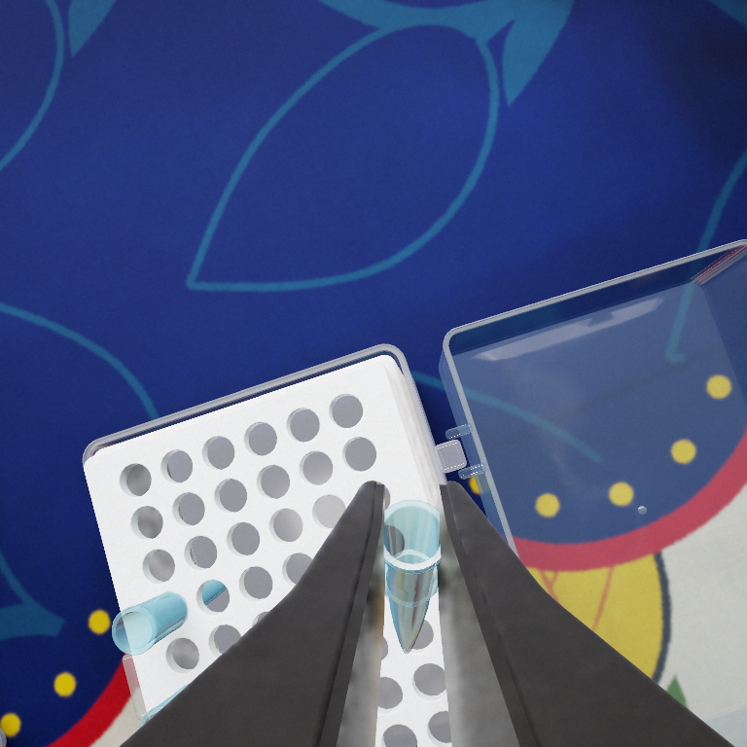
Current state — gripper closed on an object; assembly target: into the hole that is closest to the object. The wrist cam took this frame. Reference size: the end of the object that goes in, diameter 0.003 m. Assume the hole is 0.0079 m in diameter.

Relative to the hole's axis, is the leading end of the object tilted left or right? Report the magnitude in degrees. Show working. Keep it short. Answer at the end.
Leading end at [406, 650]
50 mm back along its center line: [409, 581]
If it were straight, that would be at [379, 737]
The difference has a component of 28.0 px right
At about 6.67 px/mm, that's 28.0 / 6.67 = 4.2 mm
Its tail end leans asin(4.2 / 50) = 5° that way, so its leading end points left
=> left, 5°

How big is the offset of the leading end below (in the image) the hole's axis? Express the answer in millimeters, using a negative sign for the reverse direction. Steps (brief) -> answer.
Leading end at [406, 650], hole at [415, 635]
Gap along the axis ≈ 9.3 mm
Pushed straight in, it lands at [410, 639]
Its miss has a component of 4.3 px down in the image
Scale that way ≈ 4.65 px/mm
Offset = 4.3 / 4.65 = 0.9 mm
=> 0.9

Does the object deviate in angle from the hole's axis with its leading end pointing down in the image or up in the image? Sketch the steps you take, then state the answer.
Leading end at [406, 650]
50 mm back along its center line: [409, 581]
If it were straight, that would be at [379, 737]
The difference has a component of 148.0 px up in the image
At about 6.92 px/mm, that's 148.0 / 6.92 = 21.4 mm
Its tail end leans asin(21.4 / 50) = 25° that way, so its leading end points down in the image
=> down

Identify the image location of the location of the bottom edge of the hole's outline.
[416, 653]

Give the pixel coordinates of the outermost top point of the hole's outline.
[415, 617]

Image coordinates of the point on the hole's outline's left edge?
[398, 634]

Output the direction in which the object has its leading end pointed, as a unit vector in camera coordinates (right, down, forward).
[0.03, 0.52, 0.85]

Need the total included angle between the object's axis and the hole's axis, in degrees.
26°
